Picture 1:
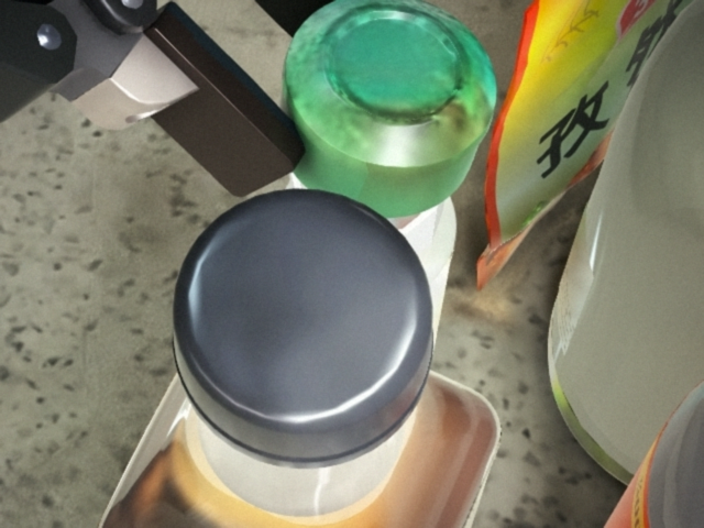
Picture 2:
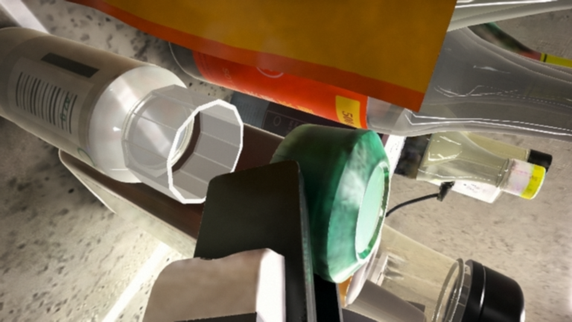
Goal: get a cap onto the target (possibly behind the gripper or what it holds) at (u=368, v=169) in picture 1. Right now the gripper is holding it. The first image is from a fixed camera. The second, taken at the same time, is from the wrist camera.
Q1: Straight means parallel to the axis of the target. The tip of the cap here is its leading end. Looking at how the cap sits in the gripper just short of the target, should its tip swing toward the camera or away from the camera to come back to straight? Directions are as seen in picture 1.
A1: Its tip should swing 8° away from the camera.

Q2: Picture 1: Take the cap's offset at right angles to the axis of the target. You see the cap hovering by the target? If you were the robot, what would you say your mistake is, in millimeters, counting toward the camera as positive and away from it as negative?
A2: +6.4 mm

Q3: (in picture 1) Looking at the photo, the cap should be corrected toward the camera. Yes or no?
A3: No

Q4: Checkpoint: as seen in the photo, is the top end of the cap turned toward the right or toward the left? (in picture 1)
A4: right

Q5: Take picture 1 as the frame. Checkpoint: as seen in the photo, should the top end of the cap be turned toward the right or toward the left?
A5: left

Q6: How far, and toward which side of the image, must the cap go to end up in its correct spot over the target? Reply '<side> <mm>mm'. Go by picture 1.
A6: left 0.8mm
